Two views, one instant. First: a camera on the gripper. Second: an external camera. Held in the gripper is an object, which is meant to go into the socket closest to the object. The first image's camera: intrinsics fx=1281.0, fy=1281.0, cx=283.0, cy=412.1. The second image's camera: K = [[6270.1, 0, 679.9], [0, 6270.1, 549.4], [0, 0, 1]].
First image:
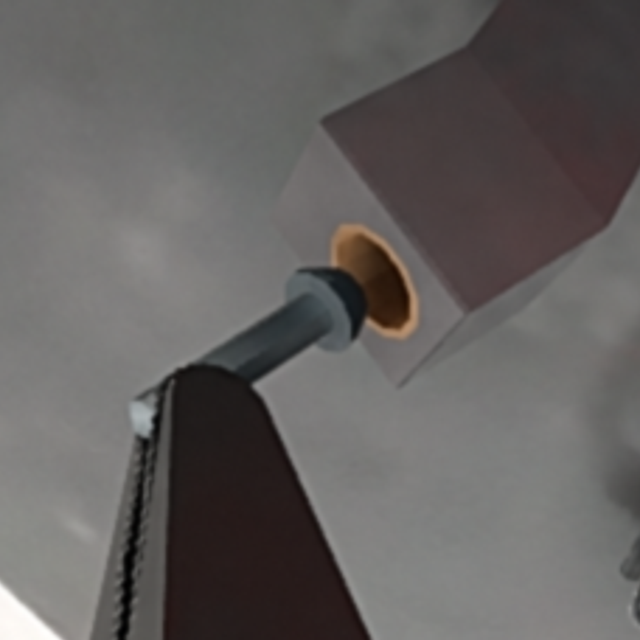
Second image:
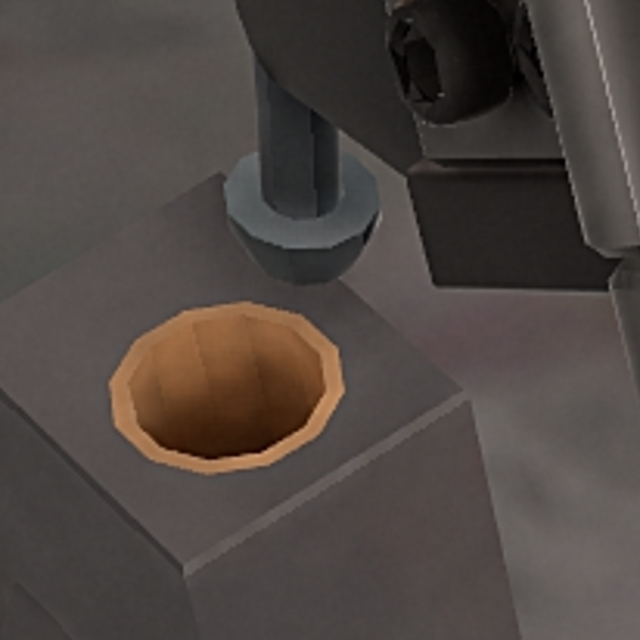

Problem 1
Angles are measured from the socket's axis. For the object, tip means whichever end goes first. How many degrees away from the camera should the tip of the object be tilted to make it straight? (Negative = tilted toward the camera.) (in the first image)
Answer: -7°
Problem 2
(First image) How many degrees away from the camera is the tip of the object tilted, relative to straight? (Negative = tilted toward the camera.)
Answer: 7°
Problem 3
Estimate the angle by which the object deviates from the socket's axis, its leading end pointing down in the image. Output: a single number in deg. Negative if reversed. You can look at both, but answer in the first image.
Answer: -2
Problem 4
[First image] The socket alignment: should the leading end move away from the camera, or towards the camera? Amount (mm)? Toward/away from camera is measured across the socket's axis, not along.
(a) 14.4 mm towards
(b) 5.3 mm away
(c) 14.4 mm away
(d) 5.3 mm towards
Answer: b
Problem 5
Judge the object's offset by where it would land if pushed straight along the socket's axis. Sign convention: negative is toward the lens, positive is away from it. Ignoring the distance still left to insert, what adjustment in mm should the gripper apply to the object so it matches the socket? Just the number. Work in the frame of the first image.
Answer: 5.3
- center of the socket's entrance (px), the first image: [373, 282]
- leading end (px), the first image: [348, 293]
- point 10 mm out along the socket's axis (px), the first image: [287, 331]
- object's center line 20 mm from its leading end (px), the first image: [170, 407]
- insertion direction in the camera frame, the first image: [0.77, -0.47, 0.43]
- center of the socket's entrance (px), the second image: [226, 386]
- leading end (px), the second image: [305, 253]
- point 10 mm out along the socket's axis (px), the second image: [188, 237]
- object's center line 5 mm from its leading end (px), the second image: [300, 175]
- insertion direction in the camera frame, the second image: [0.12, 0.67, 0.73]
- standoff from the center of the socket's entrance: 6.0 mm
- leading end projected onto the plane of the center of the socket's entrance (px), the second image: [326, 342]
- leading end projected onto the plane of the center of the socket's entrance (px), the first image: [400, 262]
